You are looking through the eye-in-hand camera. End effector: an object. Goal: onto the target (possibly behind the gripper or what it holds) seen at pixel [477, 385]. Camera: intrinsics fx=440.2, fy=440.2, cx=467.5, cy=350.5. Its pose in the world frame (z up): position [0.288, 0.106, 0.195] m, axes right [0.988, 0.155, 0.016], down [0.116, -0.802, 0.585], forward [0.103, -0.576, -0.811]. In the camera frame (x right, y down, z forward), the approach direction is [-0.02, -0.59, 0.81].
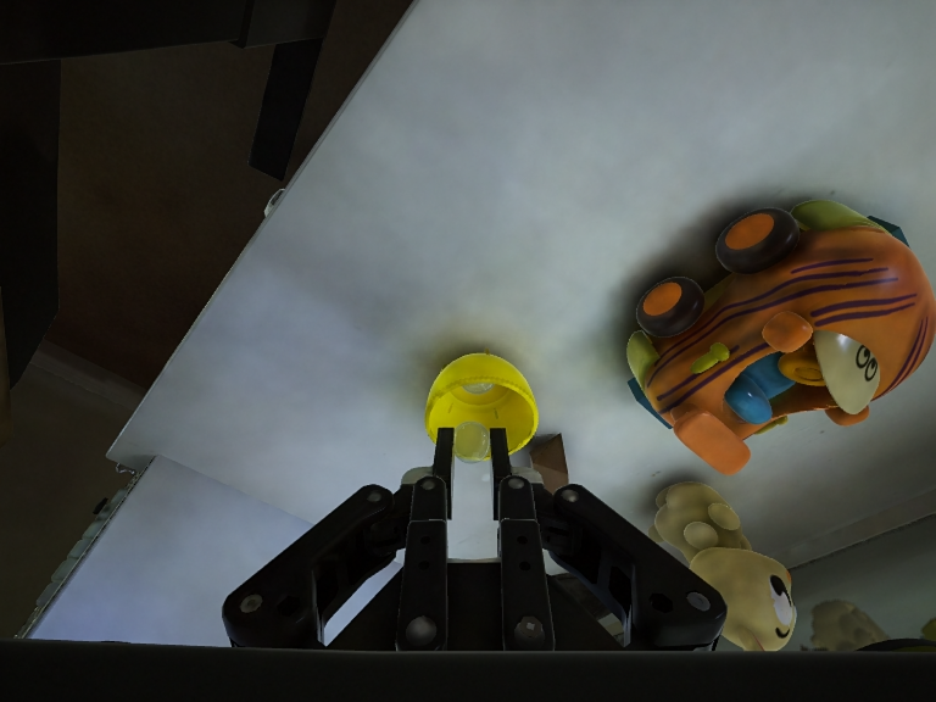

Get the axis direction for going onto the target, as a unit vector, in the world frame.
[0.00, 0.00, -1.00]

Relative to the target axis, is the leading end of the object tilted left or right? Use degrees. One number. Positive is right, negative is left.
-1

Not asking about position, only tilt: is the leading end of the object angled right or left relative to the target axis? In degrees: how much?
1° left

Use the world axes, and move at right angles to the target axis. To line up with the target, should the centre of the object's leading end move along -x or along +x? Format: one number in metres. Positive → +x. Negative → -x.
0.0051

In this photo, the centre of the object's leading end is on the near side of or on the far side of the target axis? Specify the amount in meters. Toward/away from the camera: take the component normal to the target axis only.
0.0020 m to the near side

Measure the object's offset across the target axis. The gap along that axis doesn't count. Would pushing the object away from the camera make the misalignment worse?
No

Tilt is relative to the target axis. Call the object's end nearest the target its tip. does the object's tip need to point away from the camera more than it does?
no

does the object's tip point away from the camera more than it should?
yes

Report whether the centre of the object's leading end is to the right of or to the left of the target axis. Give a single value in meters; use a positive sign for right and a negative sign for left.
-0.0048

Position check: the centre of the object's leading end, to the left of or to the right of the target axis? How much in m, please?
0.0048 m left

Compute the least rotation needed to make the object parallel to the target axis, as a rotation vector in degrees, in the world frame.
[26, 4, 0]

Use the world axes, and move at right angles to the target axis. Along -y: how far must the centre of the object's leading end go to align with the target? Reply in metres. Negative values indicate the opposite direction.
0.0010

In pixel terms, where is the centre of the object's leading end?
(470, 440)

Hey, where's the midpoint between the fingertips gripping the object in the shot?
(471, 445)

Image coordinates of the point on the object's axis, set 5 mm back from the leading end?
(470, 444)

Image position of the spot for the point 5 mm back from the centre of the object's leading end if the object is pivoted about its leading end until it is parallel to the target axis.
(470, 448)
